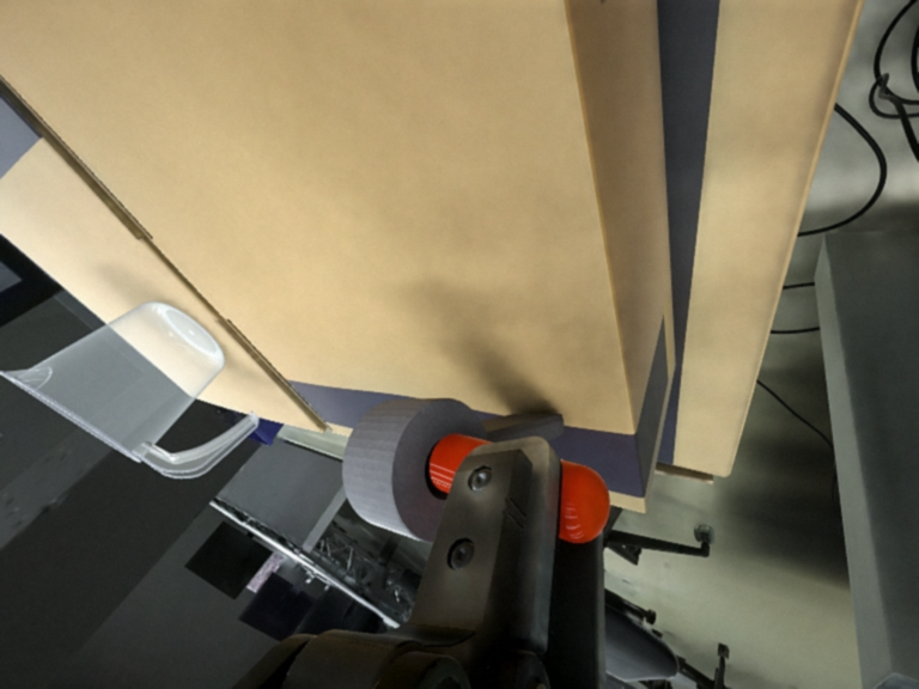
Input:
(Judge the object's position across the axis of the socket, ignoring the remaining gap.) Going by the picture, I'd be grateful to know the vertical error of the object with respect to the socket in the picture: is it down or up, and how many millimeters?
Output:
Up, 1.9 mm
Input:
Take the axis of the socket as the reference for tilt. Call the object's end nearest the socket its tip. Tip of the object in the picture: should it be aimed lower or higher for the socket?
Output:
lower
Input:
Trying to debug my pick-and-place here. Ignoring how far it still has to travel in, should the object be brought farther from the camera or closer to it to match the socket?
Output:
Farther
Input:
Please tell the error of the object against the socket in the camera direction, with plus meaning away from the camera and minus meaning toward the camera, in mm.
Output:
-1.5 mm
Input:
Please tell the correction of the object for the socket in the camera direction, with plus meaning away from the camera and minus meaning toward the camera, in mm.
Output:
+1.5 mm
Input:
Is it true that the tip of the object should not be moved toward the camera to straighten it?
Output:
No
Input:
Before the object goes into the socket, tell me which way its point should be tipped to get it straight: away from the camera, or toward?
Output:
Toward
